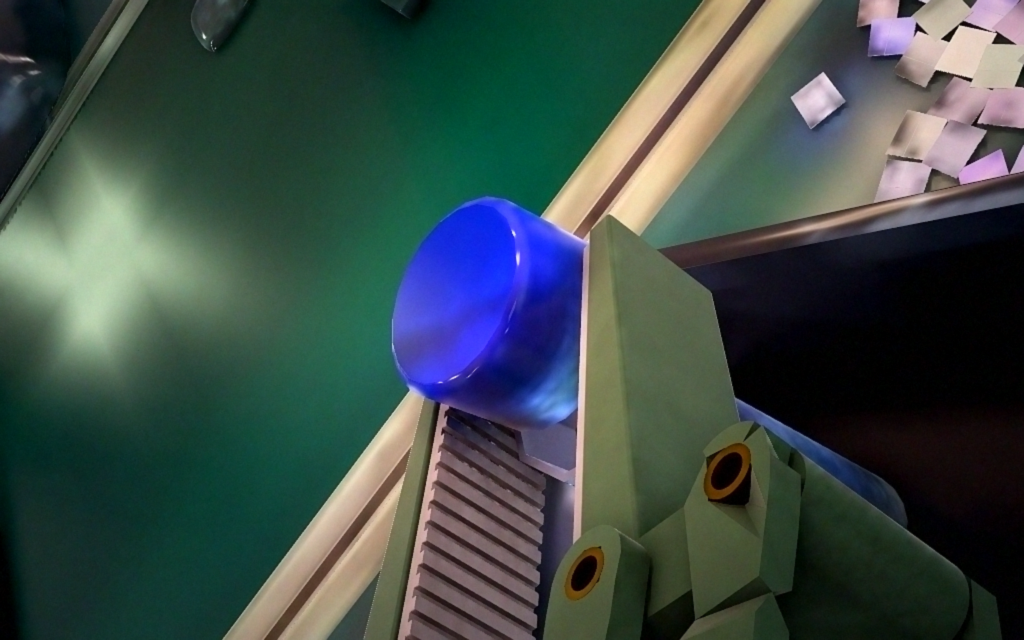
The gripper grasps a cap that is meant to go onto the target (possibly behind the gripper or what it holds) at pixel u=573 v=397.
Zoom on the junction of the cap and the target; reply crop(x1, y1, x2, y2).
crop(320, 90, 790, 560)
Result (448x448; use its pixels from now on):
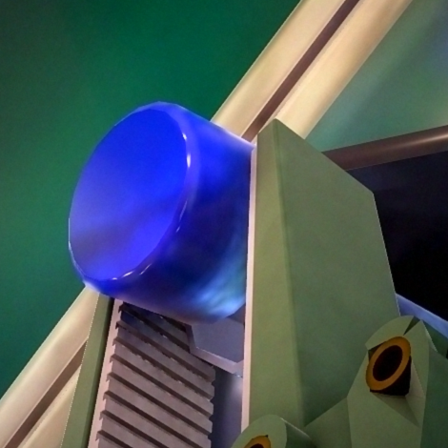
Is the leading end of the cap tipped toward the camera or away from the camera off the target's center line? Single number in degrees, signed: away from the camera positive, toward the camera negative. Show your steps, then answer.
Leading end at (216, 233)
20 mm back along its center line: (132, 196)
If it were straight, that would be at (140, 194)
The difference has a component of 7.4 px away from the camera
At about 3.86 px/mm, that's 7.4 / 3.86 = 1.9 mm
Its back end leans asin(1.9 / 20) = 5° that way, so its leading end points toward the camera
=> -5
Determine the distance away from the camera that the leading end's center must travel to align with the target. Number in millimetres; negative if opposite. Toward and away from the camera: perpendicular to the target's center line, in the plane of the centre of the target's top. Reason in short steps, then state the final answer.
Leading end at (216, 233), target at (241, 293)
Gap along the axis ≈ 4.1 mm
Pushed straight on, it lands at (230, 240)
Its miss has a component of 33.2 px away from the camera
Scale that way ≈ 4.06 px/mm
Offset = 33.2 / 4.06 = 8.2 mm
=> -8.2
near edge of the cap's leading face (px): (275, 260)
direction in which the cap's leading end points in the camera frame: [0.73, 0.32, 0.61]
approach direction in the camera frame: [0.65, 0.33, 0.68]
